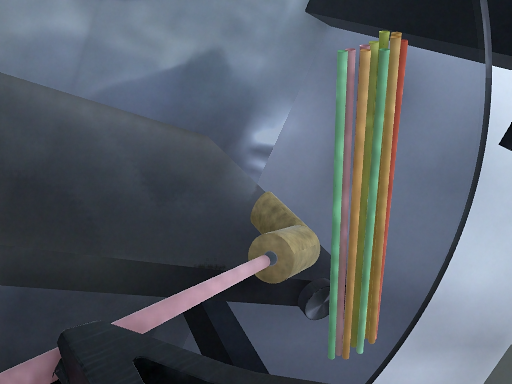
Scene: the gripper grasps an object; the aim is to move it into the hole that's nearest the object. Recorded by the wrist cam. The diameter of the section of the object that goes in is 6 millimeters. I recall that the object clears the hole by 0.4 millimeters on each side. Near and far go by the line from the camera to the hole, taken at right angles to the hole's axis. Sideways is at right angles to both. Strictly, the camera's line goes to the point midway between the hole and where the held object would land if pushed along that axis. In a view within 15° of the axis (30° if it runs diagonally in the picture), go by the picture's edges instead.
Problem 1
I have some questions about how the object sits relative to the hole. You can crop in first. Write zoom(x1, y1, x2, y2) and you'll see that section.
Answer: zoom(200, 200, 300, 300)
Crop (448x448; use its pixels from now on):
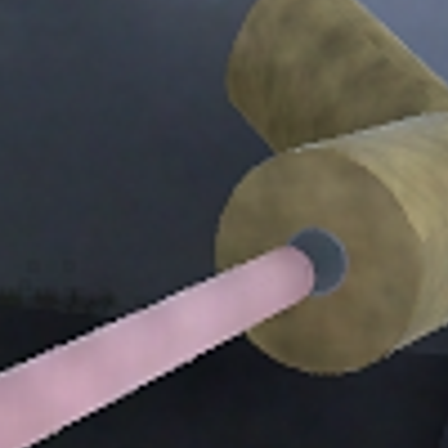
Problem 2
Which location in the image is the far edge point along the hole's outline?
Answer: (289, 272)
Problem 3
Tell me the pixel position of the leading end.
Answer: (288, 274)
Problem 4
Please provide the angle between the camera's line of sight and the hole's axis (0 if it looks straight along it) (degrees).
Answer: 26.1
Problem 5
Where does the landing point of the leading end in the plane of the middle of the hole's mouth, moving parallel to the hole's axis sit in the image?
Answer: (290, 273)
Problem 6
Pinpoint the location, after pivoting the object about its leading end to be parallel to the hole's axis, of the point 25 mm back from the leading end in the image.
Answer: (177, 318)
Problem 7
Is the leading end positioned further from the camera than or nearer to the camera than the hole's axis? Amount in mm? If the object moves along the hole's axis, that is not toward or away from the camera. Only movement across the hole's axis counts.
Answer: 3.2 mm further
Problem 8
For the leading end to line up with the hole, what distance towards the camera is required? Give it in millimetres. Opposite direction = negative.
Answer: 3.2
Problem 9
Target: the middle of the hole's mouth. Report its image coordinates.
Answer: (315, 261)
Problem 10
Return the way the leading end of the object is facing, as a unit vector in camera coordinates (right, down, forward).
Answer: [0.35, -0.02, 0.94]
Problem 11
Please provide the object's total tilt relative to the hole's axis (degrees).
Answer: 5.5
